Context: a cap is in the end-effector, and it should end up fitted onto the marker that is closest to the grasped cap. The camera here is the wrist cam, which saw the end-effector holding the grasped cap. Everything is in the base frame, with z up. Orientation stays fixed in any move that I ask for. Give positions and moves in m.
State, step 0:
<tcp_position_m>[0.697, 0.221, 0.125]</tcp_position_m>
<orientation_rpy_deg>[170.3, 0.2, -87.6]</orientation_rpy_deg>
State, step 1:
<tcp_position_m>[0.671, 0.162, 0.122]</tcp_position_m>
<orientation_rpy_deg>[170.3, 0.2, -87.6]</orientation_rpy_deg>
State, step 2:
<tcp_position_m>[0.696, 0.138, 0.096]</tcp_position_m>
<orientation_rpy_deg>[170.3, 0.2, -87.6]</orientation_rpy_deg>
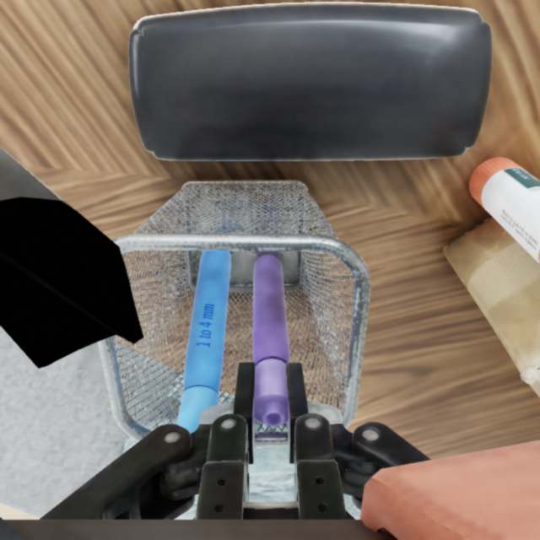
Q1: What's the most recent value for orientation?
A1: [170.3, 0.2, -87.6]
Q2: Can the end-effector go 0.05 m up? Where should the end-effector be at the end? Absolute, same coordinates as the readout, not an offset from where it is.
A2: [0.696, 0.138, 0.146]
